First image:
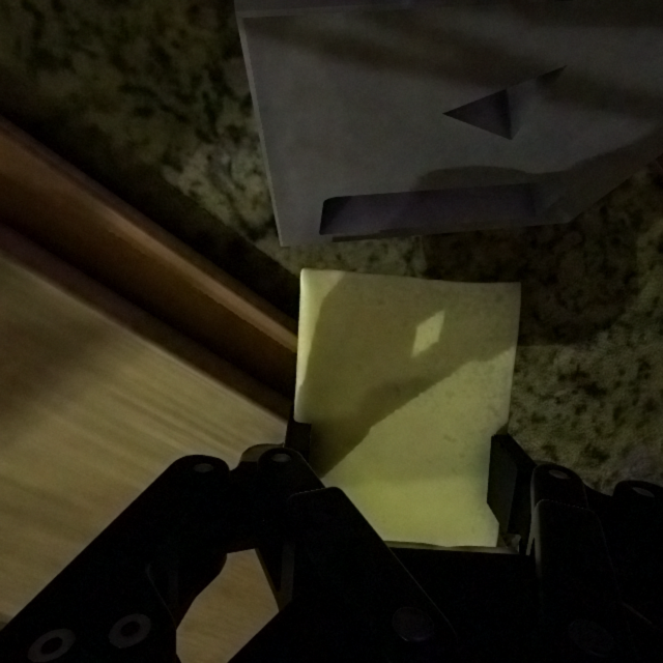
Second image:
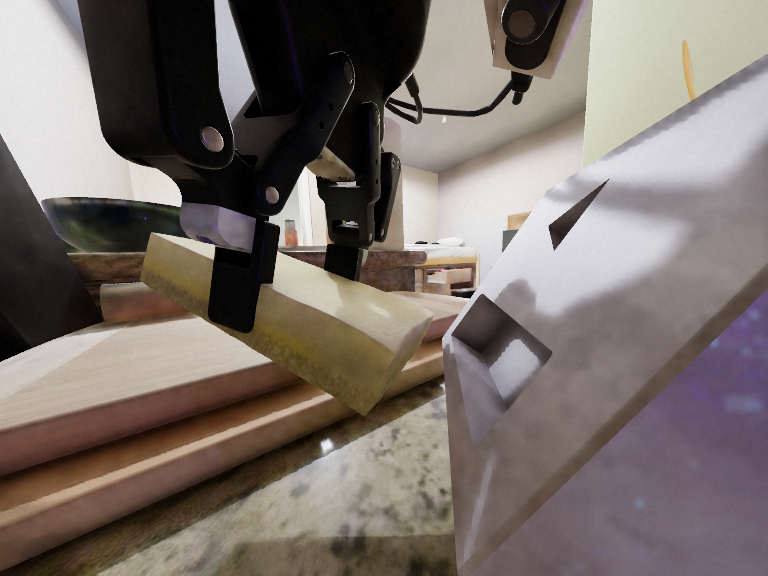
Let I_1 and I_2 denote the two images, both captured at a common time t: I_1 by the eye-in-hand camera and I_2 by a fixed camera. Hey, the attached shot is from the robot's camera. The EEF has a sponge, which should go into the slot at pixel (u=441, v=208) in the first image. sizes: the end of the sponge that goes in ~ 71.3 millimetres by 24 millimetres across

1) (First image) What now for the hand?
Swing the sponge's back end 12° to the right and 10° toward the viewer, pivoting on its leading end. Move the sponge 13.7 mm to the right and 16.3 mm toward the viewer. Then push it straight in.
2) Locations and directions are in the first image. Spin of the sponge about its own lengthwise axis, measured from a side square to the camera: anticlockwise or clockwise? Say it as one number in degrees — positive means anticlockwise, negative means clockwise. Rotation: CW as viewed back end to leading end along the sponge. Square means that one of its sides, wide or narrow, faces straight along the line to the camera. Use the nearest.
-10
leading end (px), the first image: (406, 276)
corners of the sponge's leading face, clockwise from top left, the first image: (301, 266), (523, 281), (495, 285), (304, 272)
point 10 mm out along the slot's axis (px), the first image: (446, 240)
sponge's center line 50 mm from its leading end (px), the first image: (395, 423)
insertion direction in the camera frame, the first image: [-0.10, -0.98, 0.17]
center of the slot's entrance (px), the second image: (478, 338)
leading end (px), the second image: (414, 349)
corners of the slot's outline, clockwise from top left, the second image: (481, 292), (559, 350), (472, 450), (450, 334)
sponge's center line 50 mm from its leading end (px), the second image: (315, 303)
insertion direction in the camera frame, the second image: [0.84, 0.54, -0.13]
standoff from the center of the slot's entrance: 14.5 mm
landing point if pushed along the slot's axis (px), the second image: (445, 370)
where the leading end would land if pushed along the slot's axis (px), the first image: (400, 235)
